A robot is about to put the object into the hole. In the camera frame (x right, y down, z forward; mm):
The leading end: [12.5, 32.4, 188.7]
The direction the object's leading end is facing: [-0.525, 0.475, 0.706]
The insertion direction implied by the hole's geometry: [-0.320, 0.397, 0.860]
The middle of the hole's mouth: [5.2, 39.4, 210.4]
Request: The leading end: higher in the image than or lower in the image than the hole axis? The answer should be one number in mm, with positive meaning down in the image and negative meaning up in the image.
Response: 2.7

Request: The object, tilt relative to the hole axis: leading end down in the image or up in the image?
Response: down

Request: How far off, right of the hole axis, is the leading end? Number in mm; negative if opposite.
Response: -0.4

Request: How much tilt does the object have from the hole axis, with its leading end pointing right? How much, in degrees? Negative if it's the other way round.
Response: -13
